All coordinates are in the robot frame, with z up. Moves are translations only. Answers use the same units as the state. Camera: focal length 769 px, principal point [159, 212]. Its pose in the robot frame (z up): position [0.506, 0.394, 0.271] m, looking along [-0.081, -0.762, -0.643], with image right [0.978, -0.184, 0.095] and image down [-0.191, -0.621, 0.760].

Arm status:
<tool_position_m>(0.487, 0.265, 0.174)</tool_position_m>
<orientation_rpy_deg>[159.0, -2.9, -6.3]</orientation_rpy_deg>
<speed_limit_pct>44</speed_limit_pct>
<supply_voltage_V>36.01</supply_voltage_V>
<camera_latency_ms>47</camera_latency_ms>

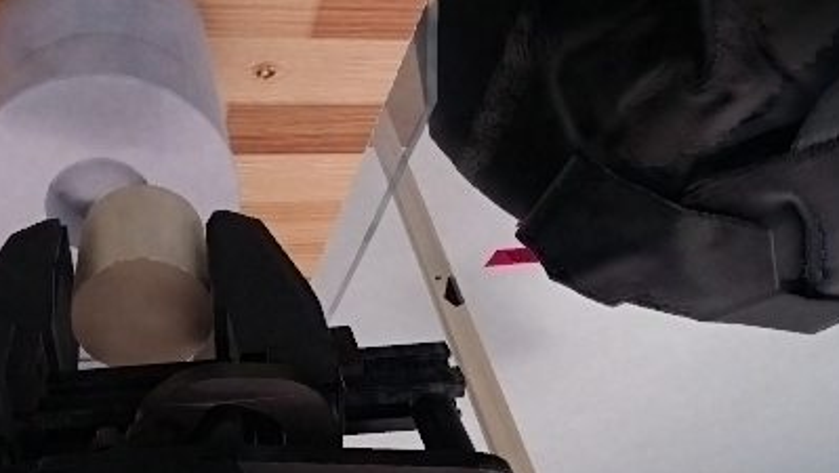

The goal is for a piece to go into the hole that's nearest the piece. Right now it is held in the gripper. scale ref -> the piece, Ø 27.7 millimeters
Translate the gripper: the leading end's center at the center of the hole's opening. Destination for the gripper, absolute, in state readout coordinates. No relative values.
(0.473, 0.243, 0.143)
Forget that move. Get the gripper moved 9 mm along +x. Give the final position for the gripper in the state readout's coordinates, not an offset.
(0.496, 0.265, 0.174)
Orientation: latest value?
[159.0, -2.9, -6.3]
